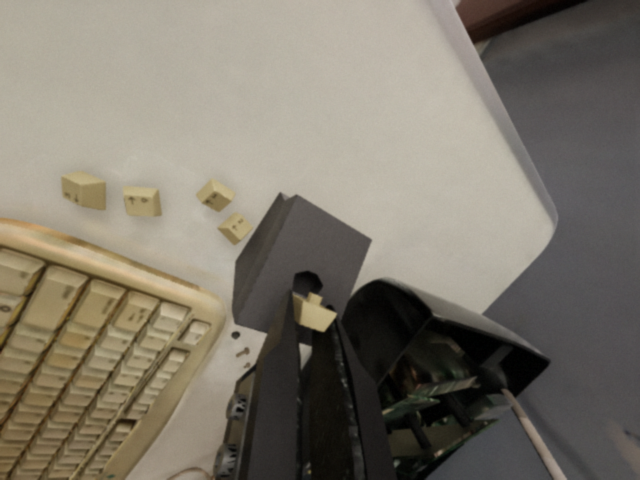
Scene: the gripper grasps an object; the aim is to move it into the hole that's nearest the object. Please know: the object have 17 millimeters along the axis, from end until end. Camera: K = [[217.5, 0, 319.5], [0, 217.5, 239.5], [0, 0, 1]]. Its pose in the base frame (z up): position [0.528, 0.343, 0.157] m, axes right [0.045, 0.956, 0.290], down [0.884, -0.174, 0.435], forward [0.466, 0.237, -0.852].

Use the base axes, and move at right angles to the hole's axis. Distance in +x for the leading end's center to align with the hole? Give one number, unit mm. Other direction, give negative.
-3
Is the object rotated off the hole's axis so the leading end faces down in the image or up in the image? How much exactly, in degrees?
down, 1°
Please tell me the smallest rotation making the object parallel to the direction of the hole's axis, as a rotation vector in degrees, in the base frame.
[1, 1, 0]
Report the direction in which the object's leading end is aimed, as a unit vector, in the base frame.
[0.41, -0.21, -0.89]
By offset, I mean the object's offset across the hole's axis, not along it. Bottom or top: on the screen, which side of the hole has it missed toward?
bottom
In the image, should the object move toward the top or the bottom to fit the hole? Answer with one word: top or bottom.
top
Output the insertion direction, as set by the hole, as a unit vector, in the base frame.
[0.40, -0.20, -0.90]
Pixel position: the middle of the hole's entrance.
[307, 284]
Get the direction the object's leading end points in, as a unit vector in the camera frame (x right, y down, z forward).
[-0.44, 0.01, 0.90]
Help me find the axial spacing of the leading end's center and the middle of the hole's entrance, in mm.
14 mm
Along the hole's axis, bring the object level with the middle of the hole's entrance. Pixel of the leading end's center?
[293, 296]
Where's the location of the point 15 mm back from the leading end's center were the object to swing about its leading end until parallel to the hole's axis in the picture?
[316, 313]
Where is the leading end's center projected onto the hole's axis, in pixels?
[318, 290]
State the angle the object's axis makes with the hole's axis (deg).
1°
